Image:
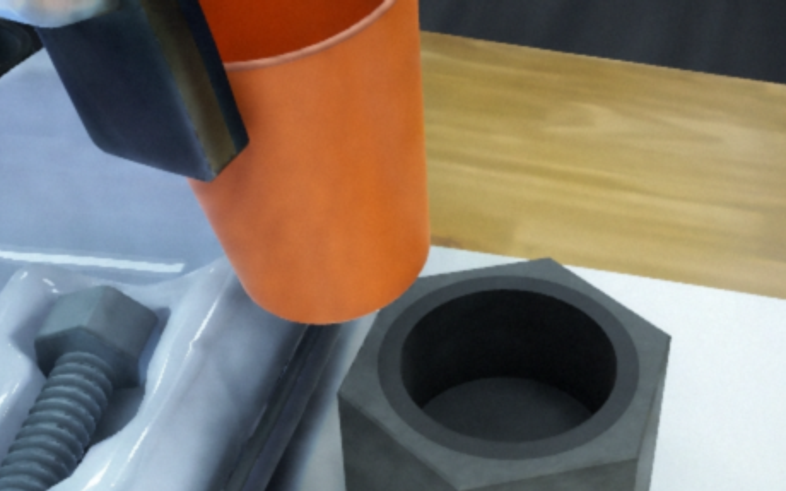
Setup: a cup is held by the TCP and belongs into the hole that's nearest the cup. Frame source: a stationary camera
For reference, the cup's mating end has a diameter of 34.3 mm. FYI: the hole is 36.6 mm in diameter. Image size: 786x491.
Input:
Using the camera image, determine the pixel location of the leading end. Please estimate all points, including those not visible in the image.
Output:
[335, 255]
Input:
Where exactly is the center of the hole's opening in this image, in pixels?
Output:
[508, 361]
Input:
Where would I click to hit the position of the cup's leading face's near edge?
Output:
[334, 327]
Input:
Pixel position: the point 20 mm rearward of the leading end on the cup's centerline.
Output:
[309, 156]
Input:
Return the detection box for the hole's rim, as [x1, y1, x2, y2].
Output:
[399, 289, 617, 442]
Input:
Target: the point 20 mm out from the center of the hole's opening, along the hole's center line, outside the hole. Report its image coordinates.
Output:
[511, 269]
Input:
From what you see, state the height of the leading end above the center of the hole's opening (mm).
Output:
24
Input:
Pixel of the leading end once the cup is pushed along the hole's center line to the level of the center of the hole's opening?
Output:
[344, 365]
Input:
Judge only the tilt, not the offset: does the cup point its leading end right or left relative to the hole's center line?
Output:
Right
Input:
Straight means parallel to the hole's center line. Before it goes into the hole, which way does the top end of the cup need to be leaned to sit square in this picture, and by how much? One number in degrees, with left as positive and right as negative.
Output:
-7°
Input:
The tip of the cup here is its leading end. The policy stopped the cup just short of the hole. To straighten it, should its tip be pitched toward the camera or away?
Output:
Its tip should be pitched toward the camera.
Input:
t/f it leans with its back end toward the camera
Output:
true
